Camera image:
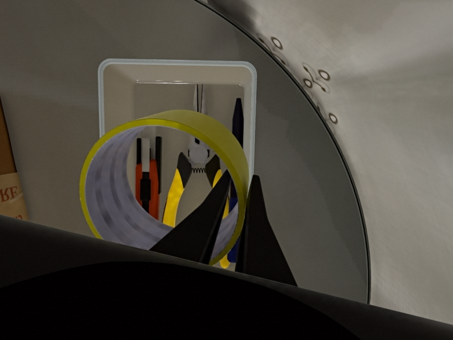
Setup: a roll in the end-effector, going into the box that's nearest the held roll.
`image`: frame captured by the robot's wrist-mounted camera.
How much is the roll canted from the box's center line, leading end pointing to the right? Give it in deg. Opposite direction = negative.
6
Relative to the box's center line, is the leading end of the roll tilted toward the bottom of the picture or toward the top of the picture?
up
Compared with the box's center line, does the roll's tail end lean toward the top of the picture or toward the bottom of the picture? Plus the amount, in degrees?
down, 10°
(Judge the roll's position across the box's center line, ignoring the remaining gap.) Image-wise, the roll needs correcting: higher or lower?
Lower
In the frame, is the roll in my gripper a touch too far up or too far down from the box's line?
up
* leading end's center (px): [184, 175]
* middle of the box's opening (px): [176, 187]
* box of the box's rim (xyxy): [100, 61, 253, 302]
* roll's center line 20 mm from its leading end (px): [175, 186]
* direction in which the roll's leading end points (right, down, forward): [0.12, -0.29, 0.95]
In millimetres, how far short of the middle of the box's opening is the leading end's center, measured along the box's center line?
Unclear from nearly end-on: roughly 7 to 28 mm. A look from the side would help.
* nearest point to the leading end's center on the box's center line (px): [173, 190]
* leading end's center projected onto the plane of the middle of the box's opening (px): [186, 173]
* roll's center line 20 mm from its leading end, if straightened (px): [178, 180]
